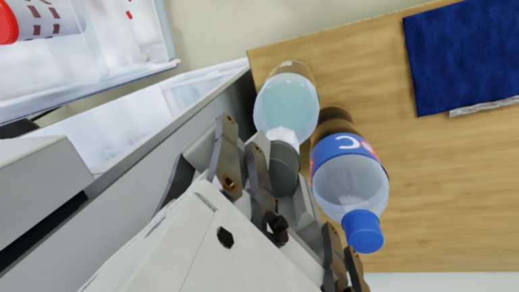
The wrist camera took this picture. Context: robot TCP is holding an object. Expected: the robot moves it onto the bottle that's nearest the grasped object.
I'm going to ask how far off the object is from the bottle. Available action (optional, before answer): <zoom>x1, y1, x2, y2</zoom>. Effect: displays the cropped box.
<zoom>230, 100, 330, 200</zoom>
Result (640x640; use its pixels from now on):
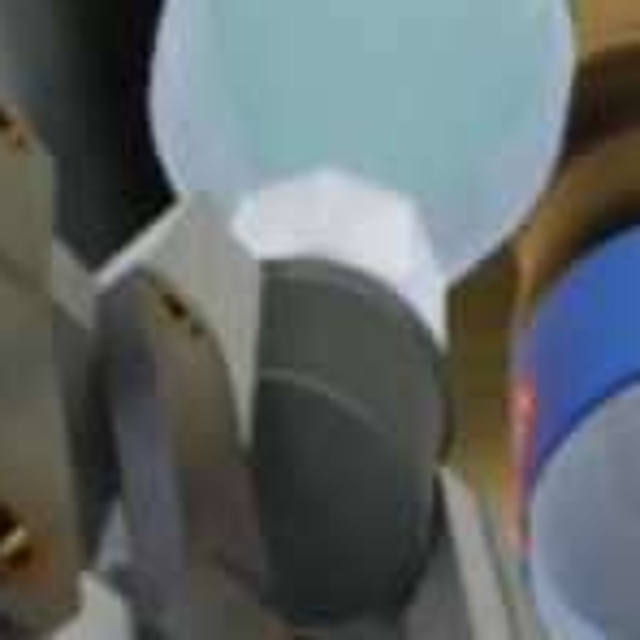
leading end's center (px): (300, 399)
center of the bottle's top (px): (315, 354)
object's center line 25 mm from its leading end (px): (265, 505)
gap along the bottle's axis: 3 mm
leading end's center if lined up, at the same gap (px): (312, 366)
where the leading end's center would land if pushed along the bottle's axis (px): (303, 386)
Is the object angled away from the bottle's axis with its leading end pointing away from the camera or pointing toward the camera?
away
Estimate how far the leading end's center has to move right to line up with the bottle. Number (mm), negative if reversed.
1
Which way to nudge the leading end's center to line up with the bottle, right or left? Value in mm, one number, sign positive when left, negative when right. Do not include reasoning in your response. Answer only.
-1
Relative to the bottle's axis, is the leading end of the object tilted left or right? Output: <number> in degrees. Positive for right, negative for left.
4
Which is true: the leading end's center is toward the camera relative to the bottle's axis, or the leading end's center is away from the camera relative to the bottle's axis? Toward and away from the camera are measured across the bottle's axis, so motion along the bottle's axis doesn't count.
away
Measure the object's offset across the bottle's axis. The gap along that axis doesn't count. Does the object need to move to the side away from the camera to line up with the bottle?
No
